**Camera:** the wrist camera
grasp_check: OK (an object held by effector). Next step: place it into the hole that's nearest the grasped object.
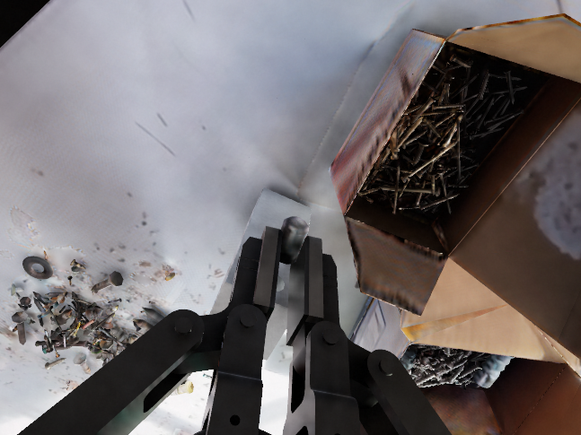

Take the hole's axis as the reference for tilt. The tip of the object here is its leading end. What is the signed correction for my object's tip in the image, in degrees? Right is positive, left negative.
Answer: -6°
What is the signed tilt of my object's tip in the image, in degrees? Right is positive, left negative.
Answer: 6°
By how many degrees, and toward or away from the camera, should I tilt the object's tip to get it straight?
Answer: 6 degrees, toward the camera.
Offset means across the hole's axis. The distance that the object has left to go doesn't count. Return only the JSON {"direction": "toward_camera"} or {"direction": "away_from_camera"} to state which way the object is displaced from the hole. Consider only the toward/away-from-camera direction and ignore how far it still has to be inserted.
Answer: {"direction": "toward_camera"}
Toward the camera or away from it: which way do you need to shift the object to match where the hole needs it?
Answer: Away
